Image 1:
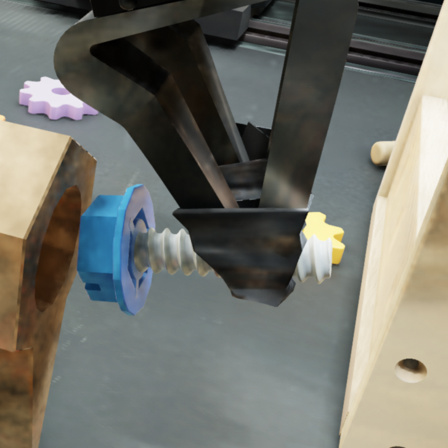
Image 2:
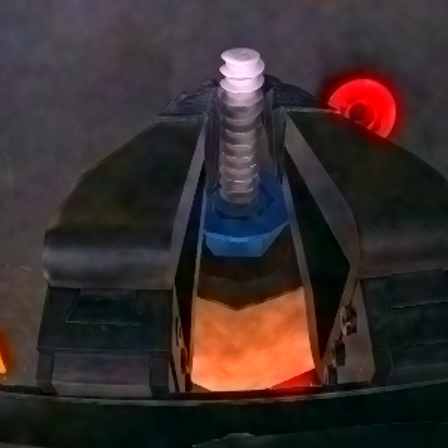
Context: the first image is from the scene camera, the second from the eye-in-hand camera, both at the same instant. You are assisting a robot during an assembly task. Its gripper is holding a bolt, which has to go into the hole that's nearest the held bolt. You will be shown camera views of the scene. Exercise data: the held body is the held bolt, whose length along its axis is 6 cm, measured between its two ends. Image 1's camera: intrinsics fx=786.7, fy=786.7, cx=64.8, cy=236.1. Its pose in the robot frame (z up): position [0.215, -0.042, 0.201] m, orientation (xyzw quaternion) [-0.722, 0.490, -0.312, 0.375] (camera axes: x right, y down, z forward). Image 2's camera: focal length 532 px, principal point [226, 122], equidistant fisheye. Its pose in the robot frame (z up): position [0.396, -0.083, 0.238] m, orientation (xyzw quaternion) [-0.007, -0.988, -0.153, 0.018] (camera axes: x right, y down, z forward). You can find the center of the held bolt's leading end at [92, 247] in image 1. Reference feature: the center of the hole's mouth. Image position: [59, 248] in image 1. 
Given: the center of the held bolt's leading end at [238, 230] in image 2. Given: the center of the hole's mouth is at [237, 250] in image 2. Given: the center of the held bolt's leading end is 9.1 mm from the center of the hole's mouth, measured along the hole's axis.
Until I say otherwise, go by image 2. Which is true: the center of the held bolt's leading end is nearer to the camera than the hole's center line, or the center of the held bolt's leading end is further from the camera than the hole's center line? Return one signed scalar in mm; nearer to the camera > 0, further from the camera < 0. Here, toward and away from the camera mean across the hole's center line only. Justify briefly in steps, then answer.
Image 2: leading end at [238, 230], hole at [237, 250]
Image 1: leading end at [92, 247], hole at [59, 248]
Let g be the gap along the axis, d the offset away from image 2's camera, and s the offset to the right in image 2
s ≈ 0.0 mm
In image 2 it looks 6.2 mm out along the axis: 0.85 g + 0.52 d = 6.2
In image 1 it looks -2.6 mm across the axis (down is positive): 0.87 d + 0.5 s = -2.6
Solving: g = 9.1 mm, d = -3.0 mm
Answer: 3.0
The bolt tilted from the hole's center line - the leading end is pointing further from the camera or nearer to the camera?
Further
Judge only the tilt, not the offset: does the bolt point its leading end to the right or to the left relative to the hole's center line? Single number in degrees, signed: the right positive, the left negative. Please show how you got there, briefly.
Leading end at [238, 230]
50 mm back along its center line: [241, 89]
If it were straight, that would be at [240, 75]
The difference has a component of 1.4 px to the right
At about 3.64 px/mm, that's 1.4 / 3.64 = 0.4 mm
Its tail end leans asin(0.4 / 50) = 0° that way
Answer: 0
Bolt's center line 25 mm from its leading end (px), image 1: [185, 252]
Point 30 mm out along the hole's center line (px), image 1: [166, 277]
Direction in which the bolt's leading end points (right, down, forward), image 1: [-0.93, -0.05, 0.35]
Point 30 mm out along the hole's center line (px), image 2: [239, 166]
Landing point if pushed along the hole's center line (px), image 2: [237, 254]
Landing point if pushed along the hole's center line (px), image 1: [60, 238]
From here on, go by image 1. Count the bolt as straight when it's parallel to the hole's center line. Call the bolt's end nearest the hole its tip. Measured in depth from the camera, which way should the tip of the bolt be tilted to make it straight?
Toward the camera
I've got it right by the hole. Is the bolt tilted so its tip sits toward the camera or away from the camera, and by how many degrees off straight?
Tip away from the camera, 7°
